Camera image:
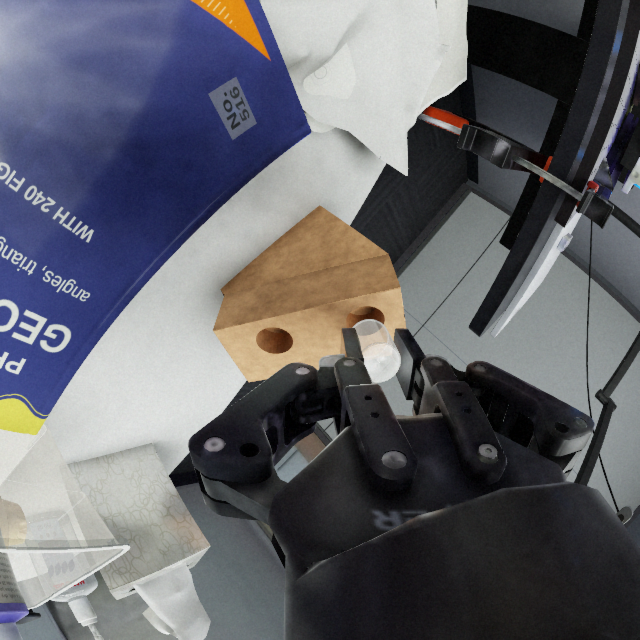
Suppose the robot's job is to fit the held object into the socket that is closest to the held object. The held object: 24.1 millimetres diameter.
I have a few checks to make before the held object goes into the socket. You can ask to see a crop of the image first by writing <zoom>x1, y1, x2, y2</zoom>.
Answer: <zoom>290, 280, 450, 440</zoom>
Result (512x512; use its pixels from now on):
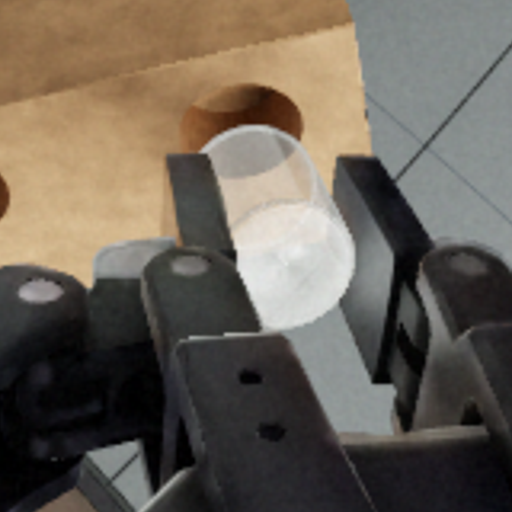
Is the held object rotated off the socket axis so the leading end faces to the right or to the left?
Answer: left
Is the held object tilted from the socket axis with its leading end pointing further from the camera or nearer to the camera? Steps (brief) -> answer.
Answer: If it were straight, the held object would be seen about 46° from end-on
It's seen about 22° from end-on
Its tail end leans 46 - 22 = 24° nearer to the camera, so its leading end points further from the camera
So: further
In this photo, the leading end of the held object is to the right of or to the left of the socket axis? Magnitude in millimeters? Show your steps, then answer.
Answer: Leading end at [251, 188], socket at [240, 133]
Gap along the axis ≈ 17.5 mm
Pushed straight in, it lands at [240, 124]
Its miss has a component of 1.5 px to the right
Scale that way ≈ 5.13 px/mm
Offset = 1.5 / 5.13 = 0.3 mm
So: 0.3 mm right
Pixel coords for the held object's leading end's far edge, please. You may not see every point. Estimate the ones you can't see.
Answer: [264, 247]
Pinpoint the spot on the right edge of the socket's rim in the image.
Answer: [303, 122]
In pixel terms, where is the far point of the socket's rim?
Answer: [248, 177]
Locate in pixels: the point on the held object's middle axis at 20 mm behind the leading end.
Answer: [270, 230]
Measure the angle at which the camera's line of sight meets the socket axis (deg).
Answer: 43
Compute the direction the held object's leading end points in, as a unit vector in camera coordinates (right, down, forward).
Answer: [-0.01, -0.29, 0.96]
